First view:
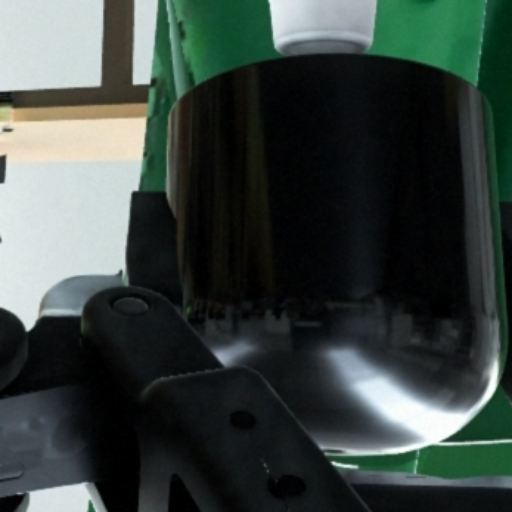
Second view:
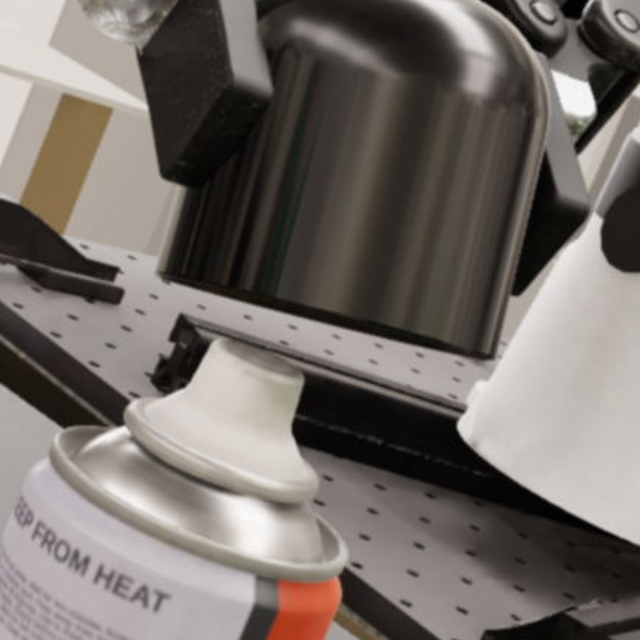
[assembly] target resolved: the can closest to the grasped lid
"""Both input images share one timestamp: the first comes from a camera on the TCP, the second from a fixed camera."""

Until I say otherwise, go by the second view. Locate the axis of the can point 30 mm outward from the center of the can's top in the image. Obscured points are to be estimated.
(334, 180)
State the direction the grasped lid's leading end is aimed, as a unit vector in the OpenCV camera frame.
[-0.24, 0.97, -0.01]
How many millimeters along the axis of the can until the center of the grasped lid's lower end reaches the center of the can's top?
11 mm
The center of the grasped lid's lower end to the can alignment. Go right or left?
left
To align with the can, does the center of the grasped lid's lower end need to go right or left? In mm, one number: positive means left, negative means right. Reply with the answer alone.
7
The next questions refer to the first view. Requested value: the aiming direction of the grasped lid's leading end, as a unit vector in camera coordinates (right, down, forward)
[0.07, -0.92, 0.39]
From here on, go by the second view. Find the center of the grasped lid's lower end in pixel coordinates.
(324, 319)
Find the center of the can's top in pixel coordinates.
(260, 357)
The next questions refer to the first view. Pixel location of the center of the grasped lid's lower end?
(324, 127)
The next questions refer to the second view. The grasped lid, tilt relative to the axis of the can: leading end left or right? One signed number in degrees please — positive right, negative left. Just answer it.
9
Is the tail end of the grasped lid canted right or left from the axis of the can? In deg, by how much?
9 degrees left
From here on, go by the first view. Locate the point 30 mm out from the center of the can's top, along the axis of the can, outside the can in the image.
(322, 235)
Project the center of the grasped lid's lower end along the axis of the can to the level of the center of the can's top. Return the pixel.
(324, 64)
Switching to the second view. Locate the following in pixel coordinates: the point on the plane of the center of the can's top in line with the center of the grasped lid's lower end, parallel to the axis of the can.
(297, 383)
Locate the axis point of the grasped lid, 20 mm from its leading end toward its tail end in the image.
(356, 191)
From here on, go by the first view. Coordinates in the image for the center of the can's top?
(322, 50)
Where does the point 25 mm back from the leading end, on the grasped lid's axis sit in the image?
(327, 269)
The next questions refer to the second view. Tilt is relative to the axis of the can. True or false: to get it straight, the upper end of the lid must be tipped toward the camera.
True
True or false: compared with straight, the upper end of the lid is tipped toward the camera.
False
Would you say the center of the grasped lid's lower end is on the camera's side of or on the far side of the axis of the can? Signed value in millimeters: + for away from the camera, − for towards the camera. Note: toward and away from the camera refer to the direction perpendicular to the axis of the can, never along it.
-8
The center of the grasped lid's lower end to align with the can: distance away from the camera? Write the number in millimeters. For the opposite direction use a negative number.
8
